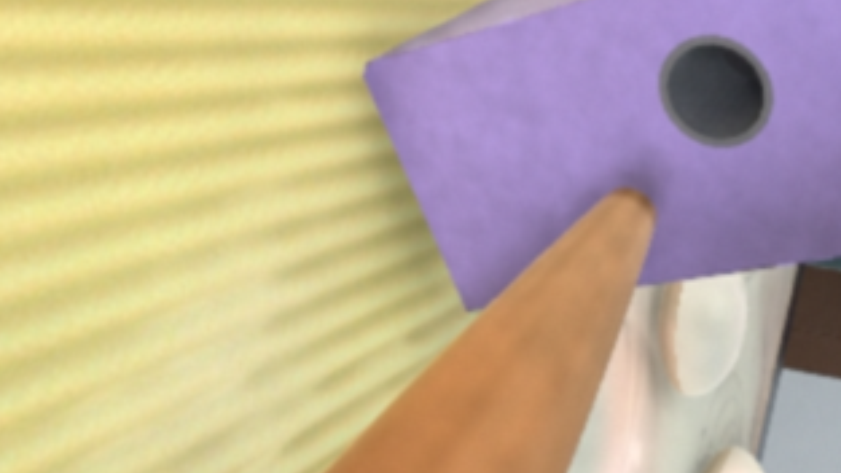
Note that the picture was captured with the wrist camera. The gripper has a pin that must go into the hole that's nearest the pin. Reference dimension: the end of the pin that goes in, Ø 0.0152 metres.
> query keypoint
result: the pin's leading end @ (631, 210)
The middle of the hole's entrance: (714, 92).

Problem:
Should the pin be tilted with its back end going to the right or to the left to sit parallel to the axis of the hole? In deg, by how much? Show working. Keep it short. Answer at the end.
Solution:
Leading end at (631, 210)
30 mm back along its center line: (537, 355)
If it were straight, that would be at (527, 338)
The difference has a component of 8.7 px to the right
At about 8.28 px/mm, that's 8.7 / 8.28 = 1.1 mm
Its back end leans asin(1.1 / 30) = 2° that way, so its leading end points to the left
So: 2° left

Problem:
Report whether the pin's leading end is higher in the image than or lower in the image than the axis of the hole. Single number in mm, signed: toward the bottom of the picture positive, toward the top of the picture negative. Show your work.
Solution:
Leading end at (631, 210), hole at (714, 92)
Gap along the axis ≈ 30.1 mm
Pushed straight in, it lands at (699, 125)
Its miss has a component of 35.5 px toward the bottom of the picture
Scale that way ≈ 5.51 px/mm
Offset = 35.5 / 5.51 = 6.4 mm
So: 6.4

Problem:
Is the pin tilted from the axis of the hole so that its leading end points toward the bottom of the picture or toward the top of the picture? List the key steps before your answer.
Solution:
Leading end at (631, 210)
30 mm back along its center line: (537, 355)
If it were straight, that would be at (527, 338)
The difference has a component of 15.9 px toward the bottom of the picture
At about 7.57 px/mm, that's 15.9 / 7.57 = 2.1 mm
Its back end leans asin(2.1 / 30) = 4° that way, so its leading end points toward the top of the picture
So: up

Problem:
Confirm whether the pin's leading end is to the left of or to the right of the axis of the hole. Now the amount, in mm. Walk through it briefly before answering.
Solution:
Leading end at (631, 210), hole at (714, 92)
Gap along the axis ≈ 30.1 mm
Pushed straight in, it lands at (699, 125)
Its miss has a component of 15.3 px to the left
Scale that way ≈ 5.73 px/mm
Offset = 15.3 / 5.73 = 2.7 mm
So: 2.7 mm left
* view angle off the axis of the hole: 28°
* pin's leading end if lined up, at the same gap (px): (648, 171)
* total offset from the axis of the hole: 7.0 mm
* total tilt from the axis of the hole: 4°
